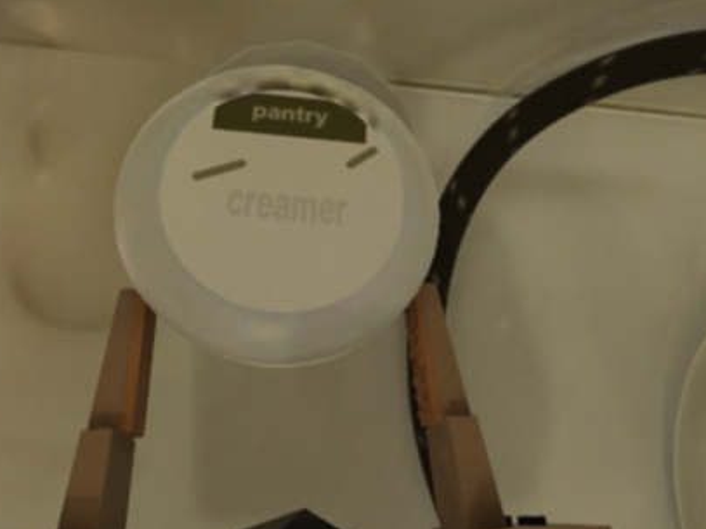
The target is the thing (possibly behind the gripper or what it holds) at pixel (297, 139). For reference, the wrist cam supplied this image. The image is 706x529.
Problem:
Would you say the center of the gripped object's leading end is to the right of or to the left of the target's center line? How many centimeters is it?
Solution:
Left, 0.35 cm
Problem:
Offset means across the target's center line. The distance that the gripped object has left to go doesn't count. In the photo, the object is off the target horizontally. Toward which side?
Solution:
The left side
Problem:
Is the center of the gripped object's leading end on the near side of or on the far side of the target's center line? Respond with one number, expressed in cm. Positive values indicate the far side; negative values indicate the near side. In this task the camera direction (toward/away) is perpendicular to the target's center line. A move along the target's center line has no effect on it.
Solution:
-3.10
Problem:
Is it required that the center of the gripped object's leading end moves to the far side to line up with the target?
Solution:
Yes
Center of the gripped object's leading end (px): (281, 217)
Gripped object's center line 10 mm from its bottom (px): (282, 205)
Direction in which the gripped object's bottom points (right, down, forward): [-0.06, 0.30, 0.95]
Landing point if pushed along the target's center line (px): (281, 225)
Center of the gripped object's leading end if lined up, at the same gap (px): (298, 129)
